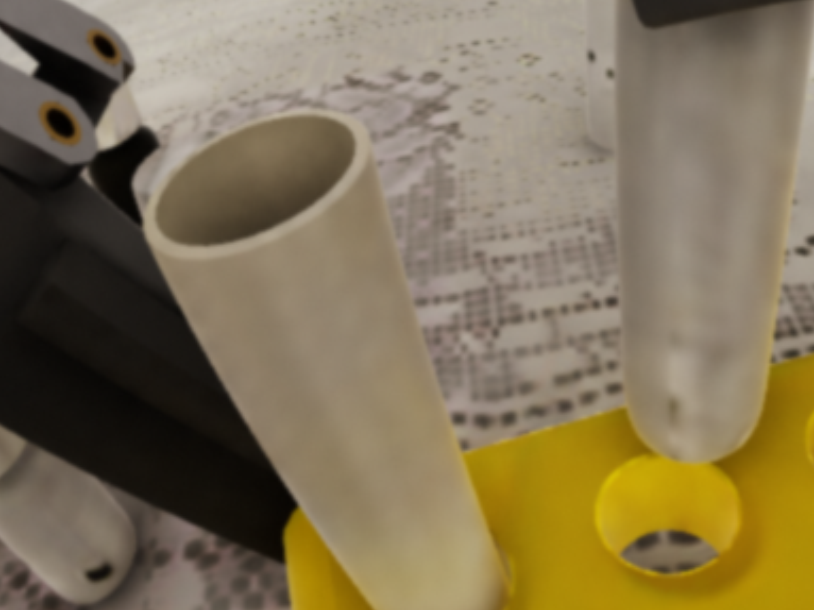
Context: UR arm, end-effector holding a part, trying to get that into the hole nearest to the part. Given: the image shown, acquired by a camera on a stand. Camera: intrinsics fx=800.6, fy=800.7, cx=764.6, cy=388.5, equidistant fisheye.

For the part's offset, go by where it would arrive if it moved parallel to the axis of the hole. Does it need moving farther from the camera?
No.

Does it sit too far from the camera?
Yes.

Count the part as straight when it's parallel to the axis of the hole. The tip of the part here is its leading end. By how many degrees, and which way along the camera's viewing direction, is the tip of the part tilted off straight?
5° toward the camera

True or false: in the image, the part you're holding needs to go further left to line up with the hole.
True

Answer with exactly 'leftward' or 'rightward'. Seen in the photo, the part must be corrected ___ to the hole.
leftward
